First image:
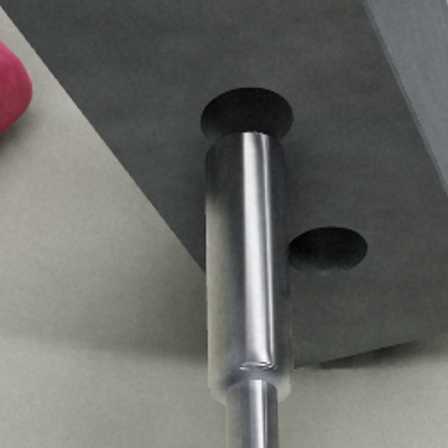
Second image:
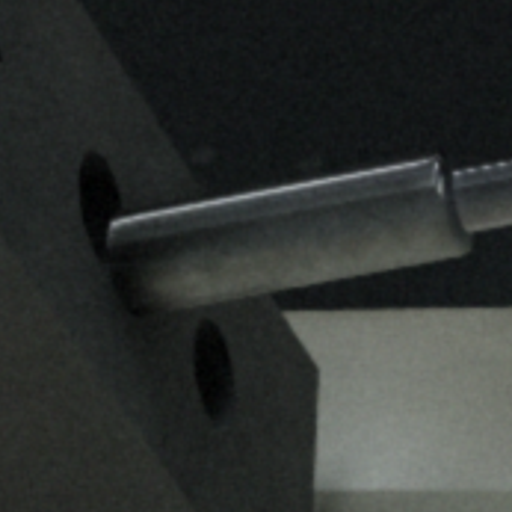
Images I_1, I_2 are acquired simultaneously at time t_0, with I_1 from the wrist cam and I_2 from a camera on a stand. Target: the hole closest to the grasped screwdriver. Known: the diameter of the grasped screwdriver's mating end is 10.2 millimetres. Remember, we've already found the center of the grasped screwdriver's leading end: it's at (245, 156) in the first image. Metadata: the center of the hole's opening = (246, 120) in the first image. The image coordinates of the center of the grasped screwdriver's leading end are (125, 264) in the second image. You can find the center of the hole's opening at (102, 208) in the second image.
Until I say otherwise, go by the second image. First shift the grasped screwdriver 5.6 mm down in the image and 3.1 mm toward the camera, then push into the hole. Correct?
Not yet. That move goes the wrong way. Shift the grasped screwdriver 5.6 mm up in the image and 3.1 mm toward the camera. Then slide it straight in.
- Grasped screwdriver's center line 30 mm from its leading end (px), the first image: (250, 366)
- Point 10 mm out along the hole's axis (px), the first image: (247, 189)
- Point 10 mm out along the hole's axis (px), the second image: (201, 190)
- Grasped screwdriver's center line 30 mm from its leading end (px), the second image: (426, 207)
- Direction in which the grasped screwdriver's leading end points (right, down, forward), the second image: [-0.94, 0.18, 0.28]
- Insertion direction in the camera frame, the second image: [-0.94, 0.17, 0.29]
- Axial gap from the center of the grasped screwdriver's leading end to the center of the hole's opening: 0.2 mm
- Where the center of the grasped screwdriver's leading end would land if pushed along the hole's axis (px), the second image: (123, 265)
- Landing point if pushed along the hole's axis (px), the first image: (245, 155)
